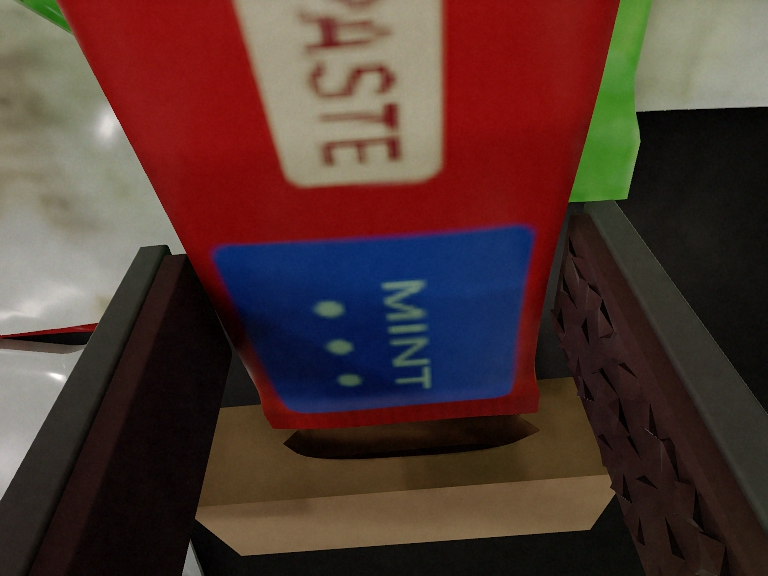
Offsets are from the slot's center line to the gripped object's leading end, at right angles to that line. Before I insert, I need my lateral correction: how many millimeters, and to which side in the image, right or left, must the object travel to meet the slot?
0.6 mm, right
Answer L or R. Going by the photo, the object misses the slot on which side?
L
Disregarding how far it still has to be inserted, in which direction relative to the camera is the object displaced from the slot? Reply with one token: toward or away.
toward
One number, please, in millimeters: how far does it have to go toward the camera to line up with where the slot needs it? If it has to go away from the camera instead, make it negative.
-2.0 mm
